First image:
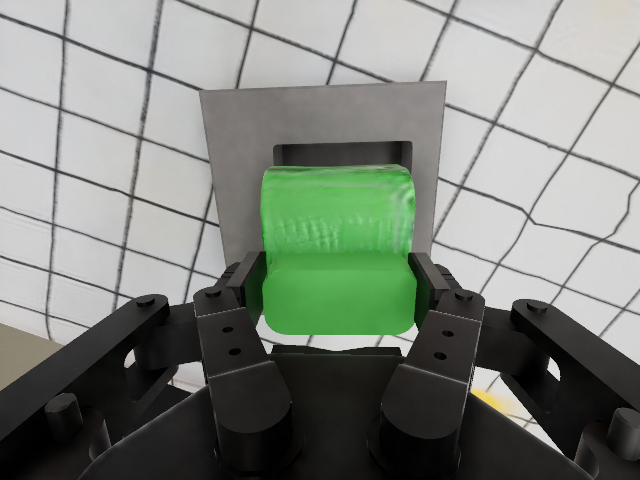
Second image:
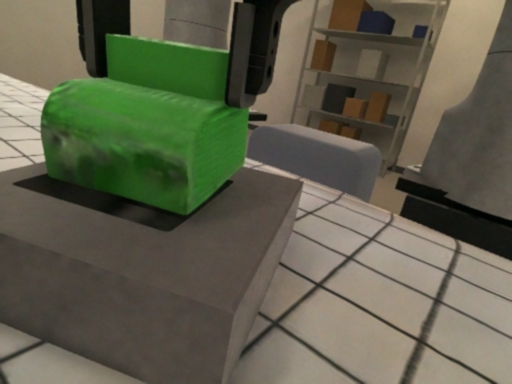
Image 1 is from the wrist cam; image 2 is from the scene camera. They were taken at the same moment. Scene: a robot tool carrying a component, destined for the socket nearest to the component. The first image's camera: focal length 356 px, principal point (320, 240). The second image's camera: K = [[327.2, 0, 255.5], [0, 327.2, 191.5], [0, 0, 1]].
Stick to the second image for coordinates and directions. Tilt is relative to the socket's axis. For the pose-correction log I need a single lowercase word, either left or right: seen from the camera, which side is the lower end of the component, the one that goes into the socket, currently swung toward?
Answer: right

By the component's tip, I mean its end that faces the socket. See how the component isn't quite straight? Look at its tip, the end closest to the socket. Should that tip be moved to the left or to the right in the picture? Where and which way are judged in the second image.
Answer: Left

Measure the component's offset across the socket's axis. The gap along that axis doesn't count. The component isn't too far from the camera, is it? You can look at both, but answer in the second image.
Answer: Yes, it is.

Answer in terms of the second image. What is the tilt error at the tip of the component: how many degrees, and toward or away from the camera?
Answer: 4° away from the camera

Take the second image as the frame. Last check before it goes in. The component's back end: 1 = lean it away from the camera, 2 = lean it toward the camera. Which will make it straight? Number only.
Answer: 1

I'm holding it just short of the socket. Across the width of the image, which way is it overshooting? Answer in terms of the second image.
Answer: To the right.
